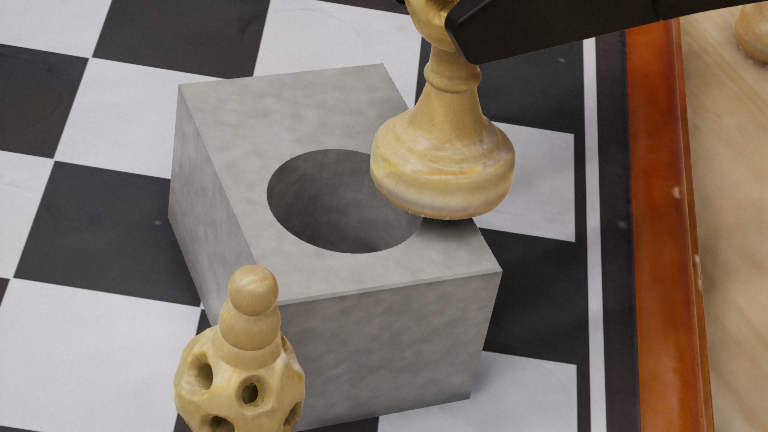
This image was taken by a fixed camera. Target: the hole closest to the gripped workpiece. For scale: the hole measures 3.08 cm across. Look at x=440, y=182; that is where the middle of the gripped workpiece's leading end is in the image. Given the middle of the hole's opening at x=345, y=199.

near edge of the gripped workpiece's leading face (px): x=433, y=221
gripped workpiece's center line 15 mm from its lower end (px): x=448, y=116
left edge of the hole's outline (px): x=267, y=184
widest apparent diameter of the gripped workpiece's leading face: 140 px
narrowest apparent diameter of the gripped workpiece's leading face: 75 px
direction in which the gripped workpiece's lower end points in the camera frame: [-0.08, 0.83, 0.56]
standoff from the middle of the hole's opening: 3.7 mm
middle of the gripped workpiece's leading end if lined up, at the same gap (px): x=348, y=184
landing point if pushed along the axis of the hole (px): x=437, y=197
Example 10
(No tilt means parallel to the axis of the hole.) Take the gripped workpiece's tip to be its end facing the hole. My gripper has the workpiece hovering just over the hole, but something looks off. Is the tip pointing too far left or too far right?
Too far right.
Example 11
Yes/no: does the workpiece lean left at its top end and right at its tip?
yes
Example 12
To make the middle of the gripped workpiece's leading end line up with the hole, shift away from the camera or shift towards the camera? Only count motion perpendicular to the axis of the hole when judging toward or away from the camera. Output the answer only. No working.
towards
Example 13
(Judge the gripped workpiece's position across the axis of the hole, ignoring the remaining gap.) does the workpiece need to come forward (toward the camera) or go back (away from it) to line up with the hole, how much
forward, 6.0 mm
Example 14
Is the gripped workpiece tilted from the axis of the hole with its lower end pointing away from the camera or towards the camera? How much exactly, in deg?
7° towards
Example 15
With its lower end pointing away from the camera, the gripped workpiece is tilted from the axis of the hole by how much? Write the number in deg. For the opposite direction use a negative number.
-7
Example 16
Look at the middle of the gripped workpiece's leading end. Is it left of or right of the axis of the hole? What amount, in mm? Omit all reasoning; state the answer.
17.4 mm right
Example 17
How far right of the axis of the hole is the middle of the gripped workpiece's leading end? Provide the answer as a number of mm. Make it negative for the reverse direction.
17.4
